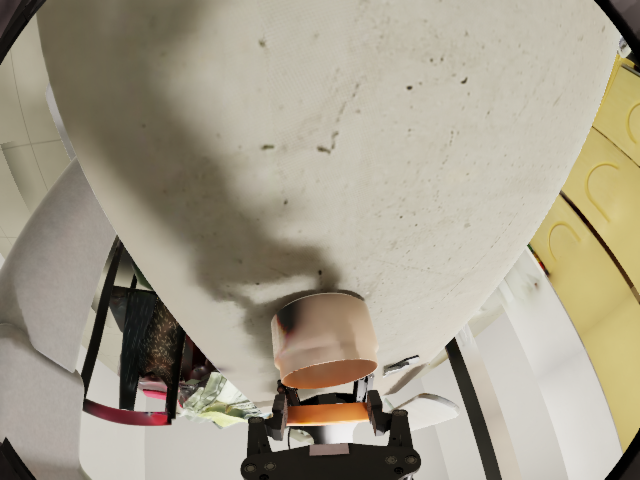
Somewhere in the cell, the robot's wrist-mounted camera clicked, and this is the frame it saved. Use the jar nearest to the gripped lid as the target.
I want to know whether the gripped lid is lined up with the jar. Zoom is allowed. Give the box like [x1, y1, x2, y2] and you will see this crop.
[220, 270, 420, 470]
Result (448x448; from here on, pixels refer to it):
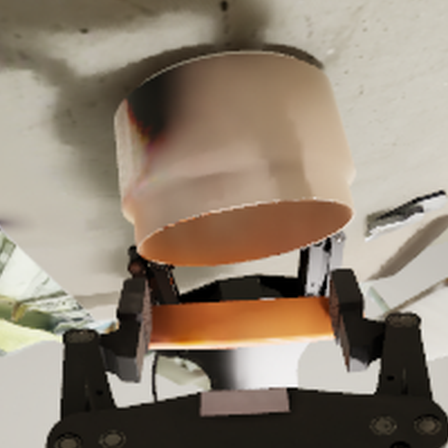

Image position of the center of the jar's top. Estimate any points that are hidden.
[247, 237]

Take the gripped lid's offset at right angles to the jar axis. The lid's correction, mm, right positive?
7.5 mm

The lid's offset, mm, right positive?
-7.5 mm

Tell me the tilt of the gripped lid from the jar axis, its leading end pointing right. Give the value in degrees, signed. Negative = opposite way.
6.4

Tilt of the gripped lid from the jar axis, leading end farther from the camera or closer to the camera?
Closer

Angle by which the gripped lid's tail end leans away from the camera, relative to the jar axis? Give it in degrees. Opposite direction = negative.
4.8

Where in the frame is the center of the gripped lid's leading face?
[240, 310]

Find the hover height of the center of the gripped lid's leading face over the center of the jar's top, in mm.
26.6

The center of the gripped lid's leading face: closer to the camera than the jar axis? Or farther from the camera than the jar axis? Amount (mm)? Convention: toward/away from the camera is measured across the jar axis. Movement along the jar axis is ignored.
Hard to tell from this view: somewhere between 0.0 mm and 14.0 mm farther. I'd look again from closer, or from another side.

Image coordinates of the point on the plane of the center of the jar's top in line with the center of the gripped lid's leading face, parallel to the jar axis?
[228, 244]

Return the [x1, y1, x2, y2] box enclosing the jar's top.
[138, 198, 356, 266]
